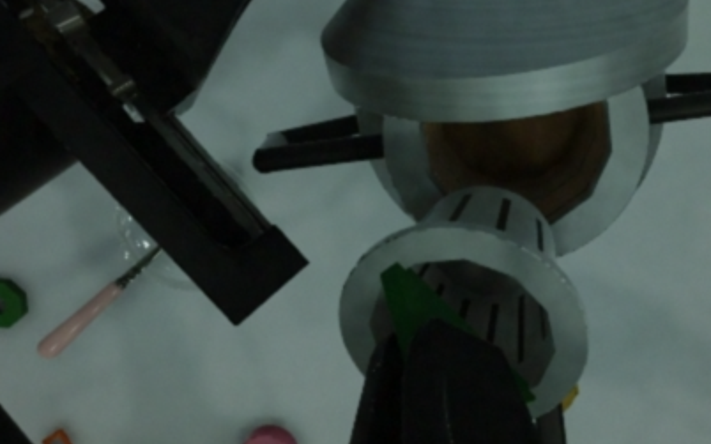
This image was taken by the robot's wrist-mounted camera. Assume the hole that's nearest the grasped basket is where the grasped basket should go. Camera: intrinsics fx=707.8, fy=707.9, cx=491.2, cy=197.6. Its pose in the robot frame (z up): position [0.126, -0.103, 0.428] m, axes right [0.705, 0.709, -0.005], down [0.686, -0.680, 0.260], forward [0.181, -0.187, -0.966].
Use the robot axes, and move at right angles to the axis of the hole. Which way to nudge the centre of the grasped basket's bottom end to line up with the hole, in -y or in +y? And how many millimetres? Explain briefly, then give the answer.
Move right ≈ 7.2 mm, along [0.71, 0.71, 0.00]
Move down in the image ≈ -26.6 mm, along [0.71, -0.71, 0.00]
y: 7.2 × 0.71 + -26.6 × -0.71 = 24.0 mm
Answer: +y, 24.0 mm
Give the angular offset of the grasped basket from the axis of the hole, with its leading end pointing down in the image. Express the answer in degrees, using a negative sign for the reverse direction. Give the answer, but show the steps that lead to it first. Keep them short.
Leading end at (487, 244)
30 mm back along its center line: (466, 316)
If it were straight, that would be at (486, 288)
The difference has a component of 30.4 px down in the image
At about 4.24 px/mm, that's 30.4 / 4.24 = 7.2 mm
Its tail end leans asin(7.2 / 30) = 14° that way, so its leading end points up in the image
Answer: -14
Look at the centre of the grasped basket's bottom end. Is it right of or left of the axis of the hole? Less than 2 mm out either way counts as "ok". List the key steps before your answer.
Leading end at (487, 244), hole at (516, 138)
Gap along the axis ≈ 4.8 mm
Pushed straight in, it lands at (488, 238)
Its miss has a component of 27.8 px left
Scale that way ≈ 3.86 px/mm
Offset = 27.8 / 3.86 = 7.2 mm
Answer: Left
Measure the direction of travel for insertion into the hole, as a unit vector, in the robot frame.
[0.00, 0.00, -1.00]
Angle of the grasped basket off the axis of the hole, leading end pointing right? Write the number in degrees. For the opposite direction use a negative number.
8
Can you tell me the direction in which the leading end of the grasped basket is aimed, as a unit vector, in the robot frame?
[-0.07, 0.27, -0.96]
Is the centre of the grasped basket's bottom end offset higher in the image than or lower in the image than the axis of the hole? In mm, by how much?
Lower, 26.6 mm
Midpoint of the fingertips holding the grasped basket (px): (437, 345)
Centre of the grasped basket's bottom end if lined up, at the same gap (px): (516, 142)
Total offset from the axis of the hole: 27.5 mm
